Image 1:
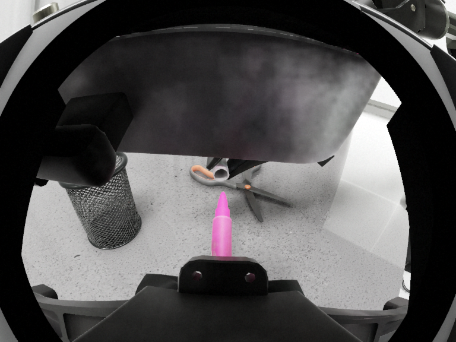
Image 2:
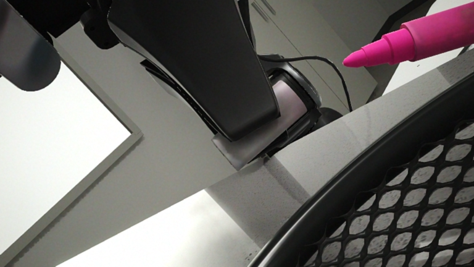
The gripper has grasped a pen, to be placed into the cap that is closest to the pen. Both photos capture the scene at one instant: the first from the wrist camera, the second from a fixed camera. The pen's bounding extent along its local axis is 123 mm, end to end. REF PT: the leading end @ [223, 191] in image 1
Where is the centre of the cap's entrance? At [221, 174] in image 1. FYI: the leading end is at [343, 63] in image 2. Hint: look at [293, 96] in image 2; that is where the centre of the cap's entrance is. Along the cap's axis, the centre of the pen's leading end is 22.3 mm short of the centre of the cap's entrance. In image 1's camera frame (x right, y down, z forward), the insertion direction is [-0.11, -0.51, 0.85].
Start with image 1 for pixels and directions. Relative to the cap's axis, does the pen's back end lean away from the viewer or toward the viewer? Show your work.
If it were straight, the pen would be seen about 37° from end-on
It's seen about 60° from end-on
Its back end leans 60 - 37 = 23° away from the viewer, so its leading end points toward the viewer
Answer: Away
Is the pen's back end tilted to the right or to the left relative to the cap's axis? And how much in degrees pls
Left, 9°
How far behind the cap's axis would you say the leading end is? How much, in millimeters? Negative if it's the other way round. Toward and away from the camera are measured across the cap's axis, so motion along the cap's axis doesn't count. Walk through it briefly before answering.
Image 1: leading end at [223, 191], cap at [221, 174]
Image 2: leading end at [343, 63], cap at [293, 96]
Let g be the gap along the axis, d the offset away from image 1's camera, and s the offset to the right in image 1
s ≈ -0.6 mm
In image 1 it looks 14.4 mm out along the axis: 0.53 g + 0.85 d = 14.4
In image 2 it looks 21.9 mm out along the axis: 0.98 g - 0.06 d - 0.18 s = 21.9
Solving: g = 22.4 mm, d = 3.0 mm
Answer: 3.0
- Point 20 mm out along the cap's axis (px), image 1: [223, 187]
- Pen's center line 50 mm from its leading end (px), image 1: [221, 250]
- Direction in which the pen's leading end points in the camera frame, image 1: [0.01, -0.80, 0.59]
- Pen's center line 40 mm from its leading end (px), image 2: [445, 32]
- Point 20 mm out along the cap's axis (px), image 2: [333, 61]
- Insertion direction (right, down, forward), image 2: [-0.76, 0.65, -0.06]
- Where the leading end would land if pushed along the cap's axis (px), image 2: [298, 102]
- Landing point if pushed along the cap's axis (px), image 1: [220, 177]
